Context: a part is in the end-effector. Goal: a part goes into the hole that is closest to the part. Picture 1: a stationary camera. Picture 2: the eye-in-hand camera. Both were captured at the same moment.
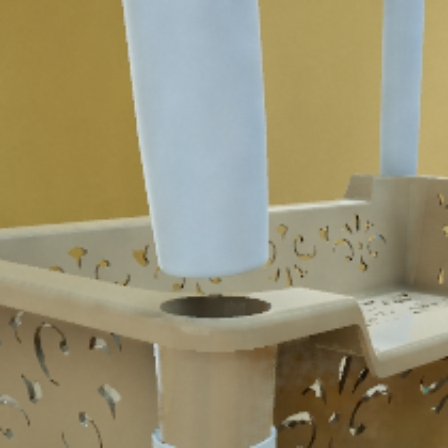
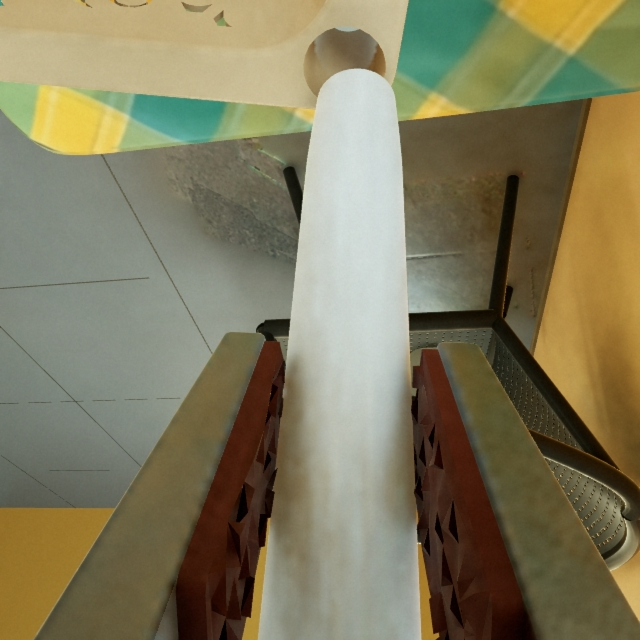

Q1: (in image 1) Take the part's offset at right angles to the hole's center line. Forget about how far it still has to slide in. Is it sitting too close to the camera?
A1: Yes
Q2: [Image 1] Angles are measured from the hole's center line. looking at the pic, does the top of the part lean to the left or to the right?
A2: left
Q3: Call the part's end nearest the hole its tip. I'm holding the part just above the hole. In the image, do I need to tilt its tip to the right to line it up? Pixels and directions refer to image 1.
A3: No
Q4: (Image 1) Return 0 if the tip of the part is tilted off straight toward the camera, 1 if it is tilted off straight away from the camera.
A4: 1
